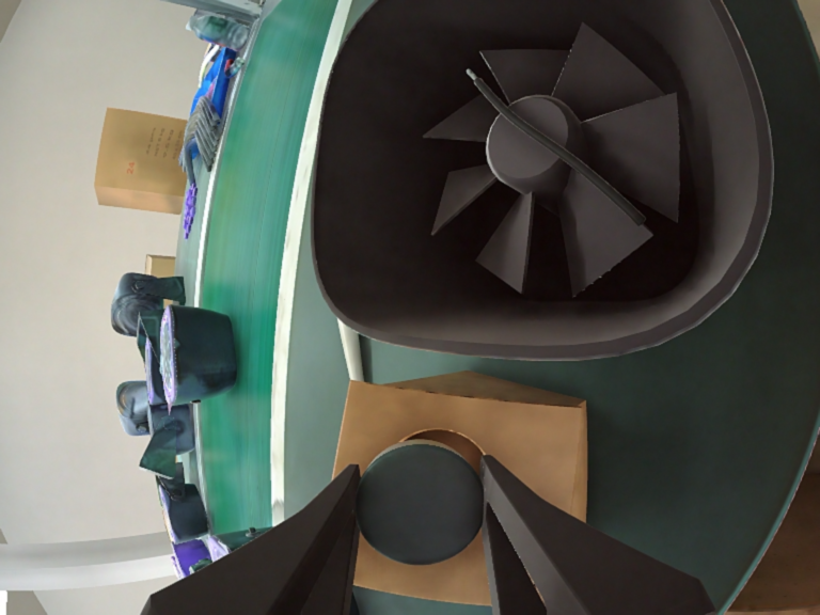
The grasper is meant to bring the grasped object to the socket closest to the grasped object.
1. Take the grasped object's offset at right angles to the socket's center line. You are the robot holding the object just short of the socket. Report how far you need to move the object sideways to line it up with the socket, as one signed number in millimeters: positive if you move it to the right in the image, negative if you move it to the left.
+5.2 mm
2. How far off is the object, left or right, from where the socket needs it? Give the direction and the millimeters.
5.2 mm left
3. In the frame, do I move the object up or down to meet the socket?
up
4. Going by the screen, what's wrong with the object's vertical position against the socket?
It's low
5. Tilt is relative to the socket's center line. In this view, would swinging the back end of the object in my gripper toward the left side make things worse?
No
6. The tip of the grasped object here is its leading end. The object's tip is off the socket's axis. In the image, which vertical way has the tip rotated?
Up
